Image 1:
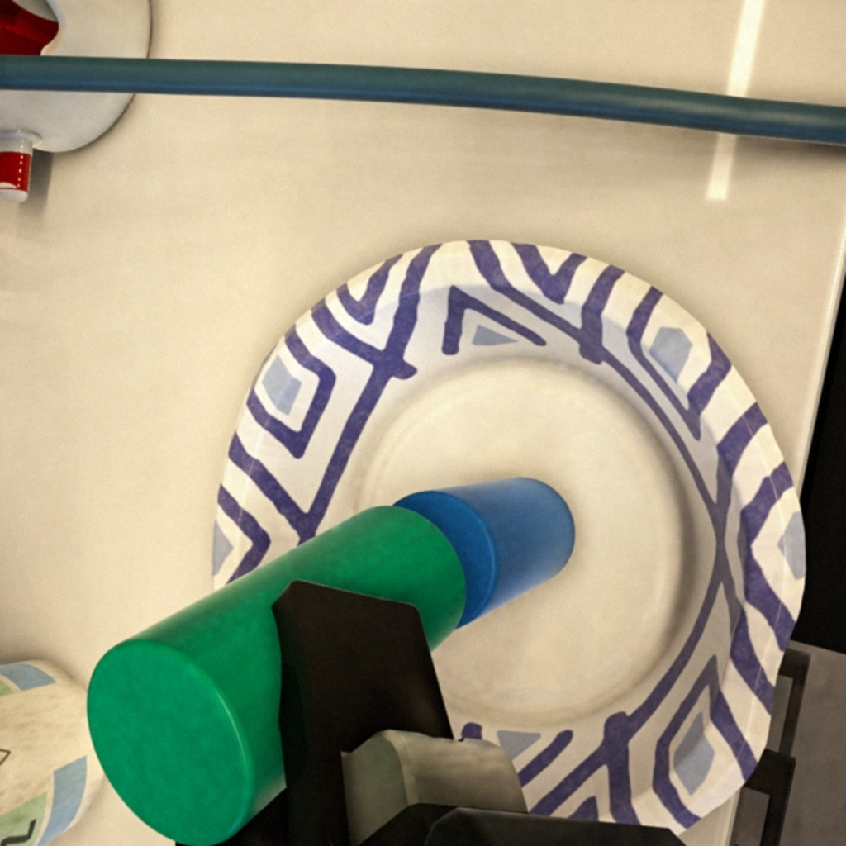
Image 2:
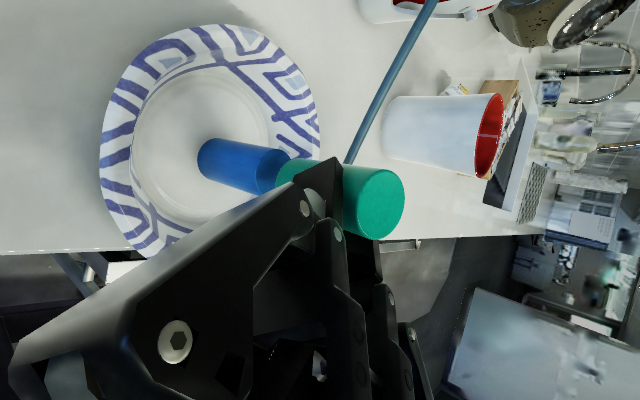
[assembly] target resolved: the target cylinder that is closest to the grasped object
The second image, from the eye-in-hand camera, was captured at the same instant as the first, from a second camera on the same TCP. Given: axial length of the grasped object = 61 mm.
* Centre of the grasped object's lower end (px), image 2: [297, 184]
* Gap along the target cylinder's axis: 18 mm
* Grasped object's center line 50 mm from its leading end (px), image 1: [218, 706]
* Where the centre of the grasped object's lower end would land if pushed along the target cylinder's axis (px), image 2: [275, 178]
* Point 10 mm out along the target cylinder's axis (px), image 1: [408, 568]
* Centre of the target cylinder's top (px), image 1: [429, 561]
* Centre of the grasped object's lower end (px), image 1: [399, 576]
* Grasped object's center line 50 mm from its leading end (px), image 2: [363, 200]
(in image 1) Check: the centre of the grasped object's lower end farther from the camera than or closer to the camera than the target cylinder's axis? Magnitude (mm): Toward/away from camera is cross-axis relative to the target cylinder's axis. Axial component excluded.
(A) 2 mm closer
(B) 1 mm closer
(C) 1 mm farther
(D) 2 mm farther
A
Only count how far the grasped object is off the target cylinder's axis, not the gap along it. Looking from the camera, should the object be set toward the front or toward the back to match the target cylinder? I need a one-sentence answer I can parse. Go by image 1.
It should be set toward the back.
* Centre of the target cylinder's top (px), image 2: [275, 174]
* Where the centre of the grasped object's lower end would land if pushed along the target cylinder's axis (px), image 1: [438, 564]
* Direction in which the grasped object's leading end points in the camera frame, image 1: [0.47, -0.20, 0.86]
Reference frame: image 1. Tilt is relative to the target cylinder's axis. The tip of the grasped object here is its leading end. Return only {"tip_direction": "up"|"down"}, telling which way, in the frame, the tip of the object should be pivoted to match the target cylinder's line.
{"tip_direction": "down"}
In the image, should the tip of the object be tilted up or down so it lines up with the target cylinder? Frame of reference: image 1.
down
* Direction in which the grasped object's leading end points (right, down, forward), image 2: [-0.61, -0.17, 0.78]
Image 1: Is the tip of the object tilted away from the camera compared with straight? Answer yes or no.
no
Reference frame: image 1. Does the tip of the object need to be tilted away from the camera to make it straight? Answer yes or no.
yes
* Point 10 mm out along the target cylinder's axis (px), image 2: [288, 178]
